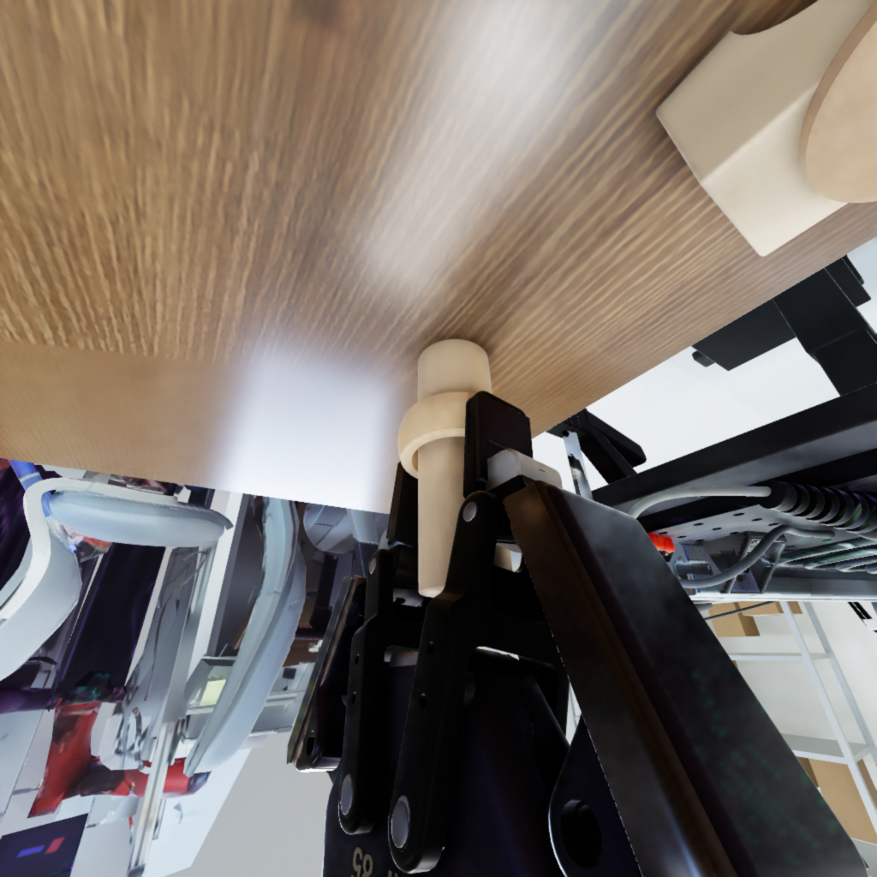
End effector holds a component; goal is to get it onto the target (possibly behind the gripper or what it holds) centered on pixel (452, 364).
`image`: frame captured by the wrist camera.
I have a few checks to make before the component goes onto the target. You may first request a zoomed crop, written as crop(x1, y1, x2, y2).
crop(380, 320, 550, 490)
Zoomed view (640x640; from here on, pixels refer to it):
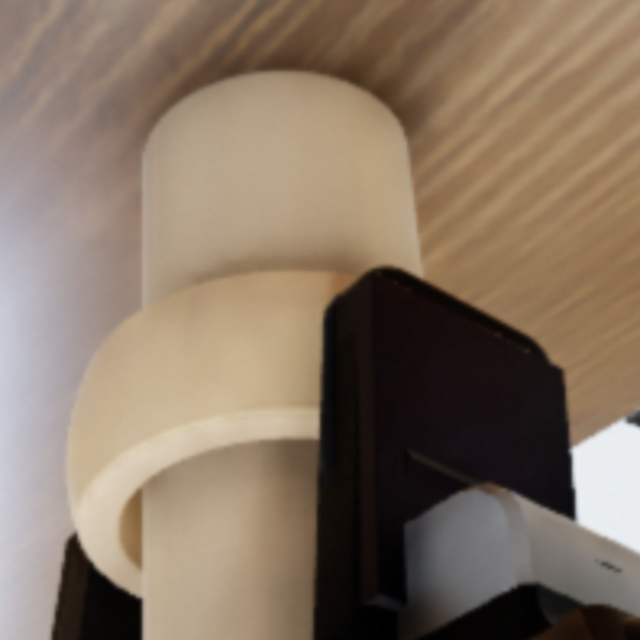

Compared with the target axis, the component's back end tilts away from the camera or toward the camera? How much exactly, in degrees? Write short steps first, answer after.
If it were straight, the component would be seen about 60° from end-on
It's seen about 54° from end-on
Its back end leans 60 - 54 = 6° toward the camera, so its leading end points away from the camera
Answer: Toward, 6°

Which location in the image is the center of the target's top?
[274, 165]

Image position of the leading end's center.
[282, 397]

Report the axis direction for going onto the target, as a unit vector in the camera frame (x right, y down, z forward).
[-0.03, -0.88, 0.47]

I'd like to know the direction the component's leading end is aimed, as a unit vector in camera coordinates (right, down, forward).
[-0.01, -0.83, 0.55]

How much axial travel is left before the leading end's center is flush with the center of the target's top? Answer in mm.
29.5 mm

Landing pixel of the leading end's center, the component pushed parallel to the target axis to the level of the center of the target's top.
[269, 167]
